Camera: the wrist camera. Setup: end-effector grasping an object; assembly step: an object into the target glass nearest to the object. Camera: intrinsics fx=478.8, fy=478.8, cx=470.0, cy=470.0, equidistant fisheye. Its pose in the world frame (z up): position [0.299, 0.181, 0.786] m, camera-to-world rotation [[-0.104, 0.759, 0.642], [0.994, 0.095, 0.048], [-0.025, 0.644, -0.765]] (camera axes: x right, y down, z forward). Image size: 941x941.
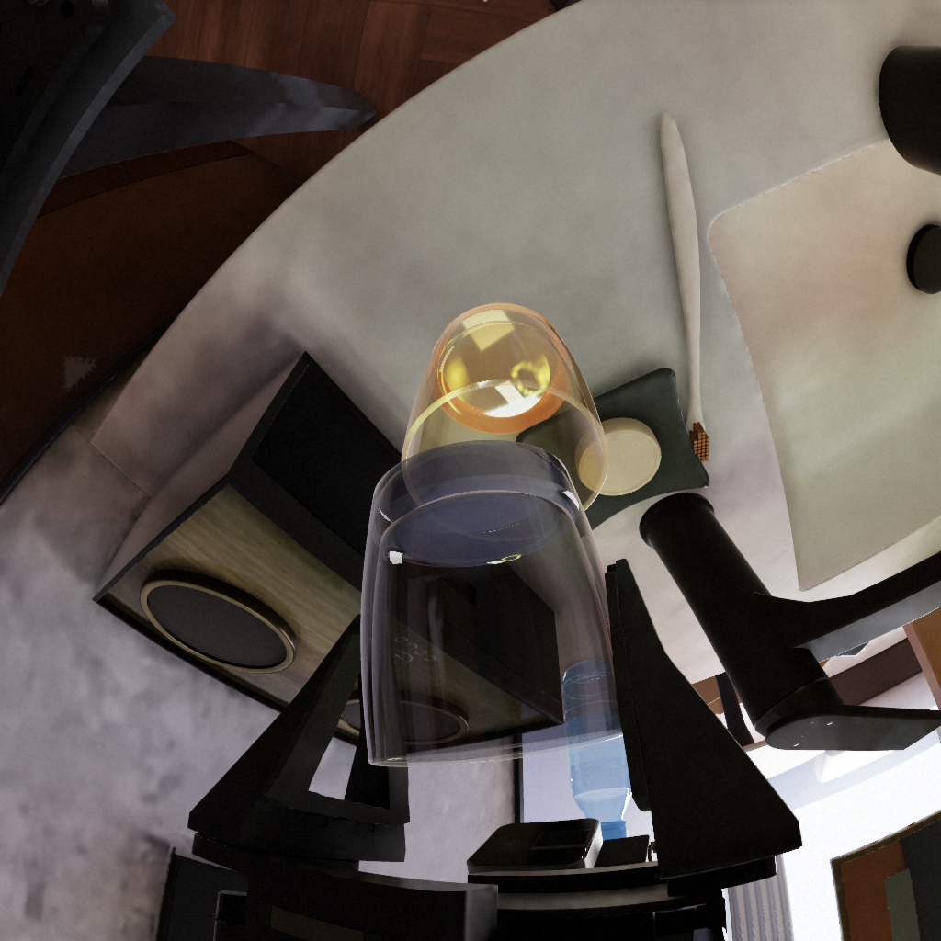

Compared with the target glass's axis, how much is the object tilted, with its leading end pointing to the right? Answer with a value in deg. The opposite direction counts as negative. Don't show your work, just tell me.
-7
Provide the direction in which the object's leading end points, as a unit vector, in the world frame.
[-0.29, -0.16, -0.94]
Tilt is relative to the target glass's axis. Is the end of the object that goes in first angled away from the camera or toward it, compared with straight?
toward
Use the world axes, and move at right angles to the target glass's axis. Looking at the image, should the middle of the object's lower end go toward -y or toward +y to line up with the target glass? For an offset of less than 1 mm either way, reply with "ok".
+y
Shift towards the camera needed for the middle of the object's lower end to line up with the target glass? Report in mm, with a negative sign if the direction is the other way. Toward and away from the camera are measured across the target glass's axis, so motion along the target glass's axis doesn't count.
-2.5
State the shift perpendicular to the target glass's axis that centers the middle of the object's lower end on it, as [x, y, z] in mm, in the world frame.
[0.9, 11.5, 0.0]
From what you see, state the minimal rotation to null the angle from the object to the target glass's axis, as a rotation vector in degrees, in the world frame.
[10, -17, 0]
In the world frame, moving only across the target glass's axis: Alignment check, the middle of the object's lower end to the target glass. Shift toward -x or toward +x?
+x
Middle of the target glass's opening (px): (505, 472)
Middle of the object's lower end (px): (471, 493)
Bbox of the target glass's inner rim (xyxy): [406, 386, 603, 538]
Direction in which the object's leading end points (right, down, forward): [-0.11, -0.84, 0.52]
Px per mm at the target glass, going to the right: 2.9
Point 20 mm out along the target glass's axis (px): (507, 514)
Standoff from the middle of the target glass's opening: 13.1 mm
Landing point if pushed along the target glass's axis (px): (472, 467)
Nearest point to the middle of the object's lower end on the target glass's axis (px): (506, 498)
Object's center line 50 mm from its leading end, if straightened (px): (466, 630)
